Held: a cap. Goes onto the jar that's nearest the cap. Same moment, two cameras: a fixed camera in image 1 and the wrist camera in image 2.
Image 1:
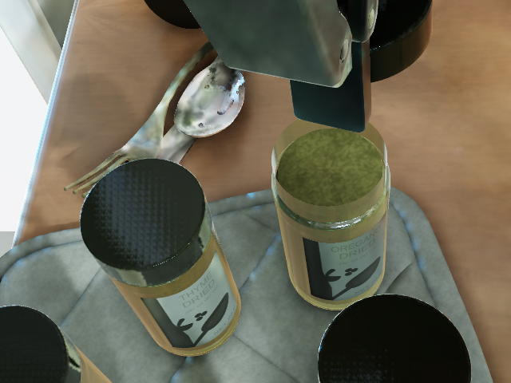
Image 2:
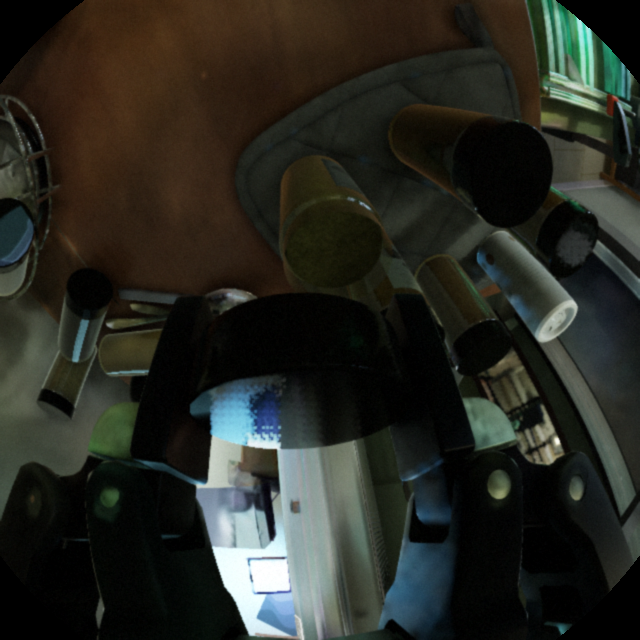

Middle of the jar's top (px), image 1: [329, 170]
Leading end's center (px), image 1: [357, 30]
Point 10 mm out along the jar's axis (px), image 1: [328, 154]
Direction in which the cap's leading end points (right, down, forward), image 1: [0.18, 0.55, 0.82]
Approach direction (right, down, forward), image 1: [0.12, 0.52, 0.84]
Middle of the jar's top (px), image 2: [335, 250]
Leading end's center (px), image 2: [298, 364]
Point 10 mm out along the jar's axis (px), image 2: [339, 265]
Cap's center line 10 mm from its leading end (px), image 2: [300, 407]
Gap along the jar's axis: 55 mm
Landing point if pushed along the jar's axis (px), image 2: [290, 239]
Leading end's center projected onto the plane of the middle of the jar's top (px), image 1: [358, 136]
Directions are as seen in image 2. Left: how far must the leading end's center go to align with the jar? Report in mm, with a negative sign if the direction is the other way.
-16
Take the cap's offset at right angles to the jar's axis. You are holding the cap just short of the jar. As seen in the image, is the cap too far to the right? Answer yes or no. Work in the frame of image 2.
No
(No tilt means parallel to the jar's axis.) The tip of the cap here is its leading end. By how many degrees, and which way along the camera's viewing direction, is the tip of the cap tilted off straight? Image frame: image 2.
4° toward the camera
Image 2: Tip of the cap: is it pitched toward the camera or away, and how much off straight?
Toward, 4°
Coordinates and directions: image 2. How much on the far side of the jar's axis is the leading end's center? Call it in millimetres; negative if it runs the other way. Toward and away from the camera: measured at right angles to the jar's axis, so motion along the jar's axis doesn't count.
-8
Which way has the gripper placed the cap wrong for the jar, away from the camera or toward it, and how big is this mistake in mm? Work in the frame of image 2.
Toward the camera, 8 mm.
